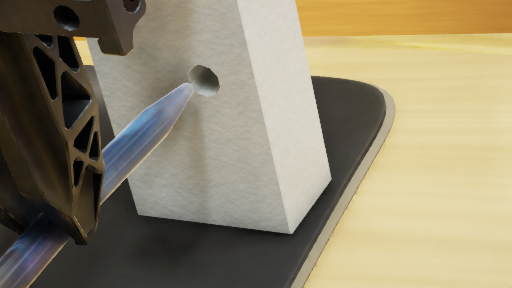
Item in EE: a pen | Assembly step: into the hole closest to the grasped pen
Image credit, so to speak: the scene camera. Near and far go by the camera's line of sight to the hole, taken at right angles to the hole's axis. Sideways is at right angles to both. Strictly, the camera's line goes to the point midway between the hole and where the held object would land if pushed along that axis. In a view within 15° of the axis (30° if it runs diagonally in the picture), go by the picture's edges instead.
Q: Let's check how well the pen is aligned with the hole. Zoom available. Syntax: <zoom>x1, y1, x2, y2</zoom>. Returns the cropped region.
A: <zoom>110, 40, 240, 170</zoom>
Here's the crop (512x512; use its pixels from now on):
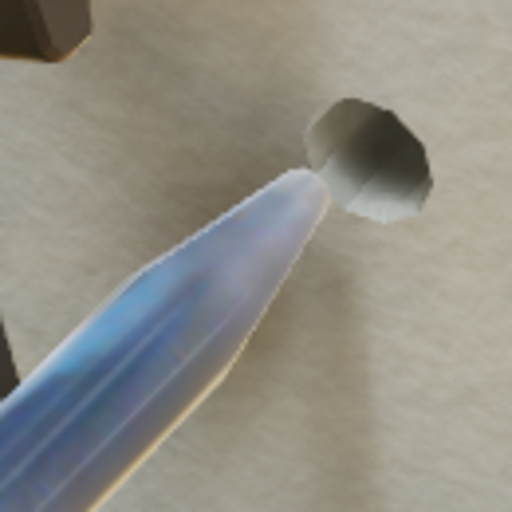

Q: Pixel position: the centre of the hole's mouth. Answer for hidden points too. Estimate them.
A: [367, 160]

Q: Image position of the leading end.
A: [307, 190]

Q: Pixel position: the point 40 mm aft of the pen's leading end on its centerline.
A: [34, 482]

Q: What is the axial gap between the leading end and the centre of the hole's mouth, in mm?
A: 4.3 mm

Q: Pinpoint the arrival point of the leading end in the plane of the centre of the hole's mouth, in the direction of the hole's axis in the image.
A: [335, 161]

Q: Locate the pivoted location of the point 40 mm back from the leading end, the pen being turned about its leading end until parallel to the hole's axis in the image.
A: [30, 481]

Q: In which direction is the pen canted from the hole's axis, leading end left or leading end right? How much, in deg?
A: 0 deg

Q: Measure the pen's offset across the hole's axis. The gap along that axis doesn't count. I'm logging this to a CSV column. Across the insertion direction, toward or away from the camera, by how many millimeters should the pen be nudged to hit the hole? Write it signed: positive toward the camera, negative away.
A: 2.4
